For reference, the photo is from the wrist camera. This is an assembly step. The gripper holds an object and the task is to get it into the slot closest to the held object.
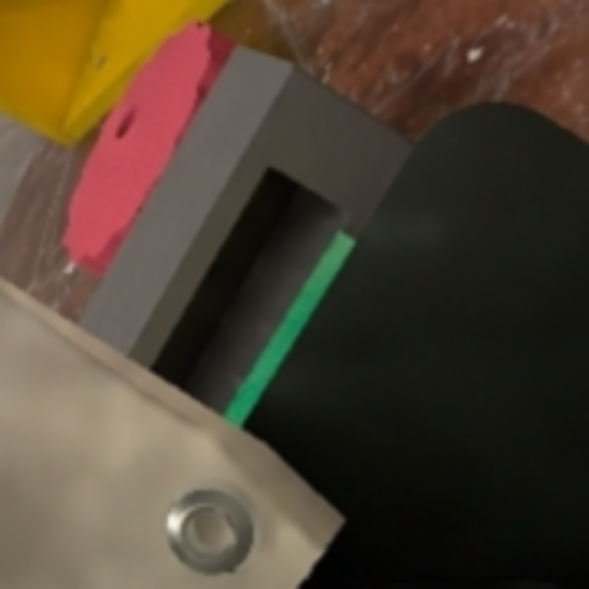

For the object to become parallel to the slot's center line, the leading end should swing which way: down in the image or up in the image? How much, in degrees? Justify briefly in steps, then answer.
Leading end at (298, 371)
10 mm back along its center line: (309, 385)
If it were straight, that would be at (314, 387)
The difference has a component of 3.1 px up in the image
At about 3.86 px/mm, that's 3.1 / 3.86 = 0.8 mm
Its back end leans asin(0.8 / 10) = 5° that way, so its leading end points down in the image
So: Up, 5°
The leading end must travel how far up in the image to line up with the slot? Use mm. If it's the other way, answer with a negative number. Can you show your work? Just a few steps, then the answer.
Leading end at (298, 371), slot at (235, 321)
Gap along the axis ≈ 8.5 mm
Pushed straight in, it lands at (286, 357)
Its miss has a component of 44.1 px down in the image
Scale that way ≈ 3.76 px/mm
Offset = 44.1 / 3.76 = 11.7 mm
So: 11.7
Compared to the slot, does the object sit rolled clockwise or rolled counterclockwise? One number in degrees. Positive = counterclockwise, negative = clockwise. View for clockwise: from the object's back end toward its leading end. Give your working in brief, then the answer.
Across its leading end, its midline runs from (226, 485) to (373, 251)
Matched to the slot, that would run from (229, 486) to (370, 249)
So it's rolled about 1° clockwise
So: -1
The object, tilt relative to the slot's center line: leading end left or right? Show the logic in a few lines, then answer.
Leading end at (298, 371)
10 mm back along its center line: (309, 385)
If it were straight, that would be at (314, 387)
The difference has a component of 4.9 px left
At about 4.03 px/mm, that's 4.9 / 4.03 = 1.2 mm
Its back end leans asin(1.2 / 10) = 7° that way, so its leading end points right
So: Right
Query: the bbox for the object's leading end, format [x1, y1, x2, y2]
[189, 229, 407, 502]
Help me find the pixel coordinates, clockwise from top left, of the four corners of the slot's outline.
(268, 164), (354, 214), (205, 464), (116, 428)
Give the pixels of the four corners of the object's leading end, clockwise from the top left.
(337, 229), (407, 272), (261, 502), (189, 468)
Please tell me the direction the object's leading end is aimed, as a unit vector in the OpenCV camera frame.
[-0.26, -0.22, 0.94]
